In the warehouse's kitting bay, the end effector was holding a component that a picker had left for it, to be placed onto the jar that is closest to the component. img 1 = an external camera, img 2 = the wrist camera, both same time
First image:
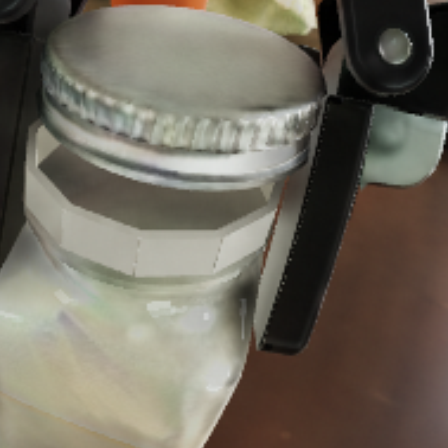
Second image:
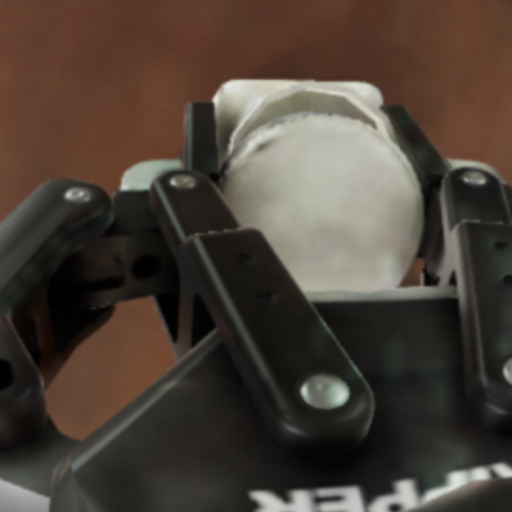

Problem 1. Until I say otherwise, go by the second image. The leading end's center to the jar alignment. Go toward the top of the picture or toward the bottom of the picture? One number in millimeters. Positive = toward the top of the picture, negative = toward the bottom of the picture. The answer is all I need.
9.6
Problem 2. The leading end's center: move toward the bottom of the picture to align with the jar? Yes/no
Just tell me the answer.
no
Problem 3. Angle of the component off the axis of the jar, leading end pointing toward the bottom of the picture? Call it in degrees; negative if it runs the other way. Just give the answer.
-1
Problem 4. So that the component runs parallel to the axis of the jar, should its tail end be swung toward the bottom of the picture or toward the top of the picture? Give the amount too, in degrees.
up, 1°
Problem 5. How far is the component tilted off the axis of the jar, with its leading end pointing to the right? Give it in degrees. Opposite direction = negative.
1
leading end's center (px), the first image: (178, 107)
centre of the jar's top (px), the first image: (158, 148)
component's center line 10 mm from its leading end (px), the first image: (188, 48)
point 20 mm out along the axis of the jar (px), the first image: (176, 16)
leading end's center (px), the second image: (314, 216)
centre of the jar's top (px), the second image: (317, 171)
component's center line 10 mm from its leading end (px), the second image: (323, 223)
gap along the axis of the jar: 2.1 mm
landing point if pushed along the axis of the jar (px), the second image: (312, 215)
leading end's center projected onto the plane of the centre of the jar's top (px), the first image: (176, 119)
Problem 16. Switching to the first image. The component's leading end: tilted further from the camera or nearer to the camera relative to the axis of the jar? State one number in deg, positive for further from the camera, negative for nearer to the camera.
-1
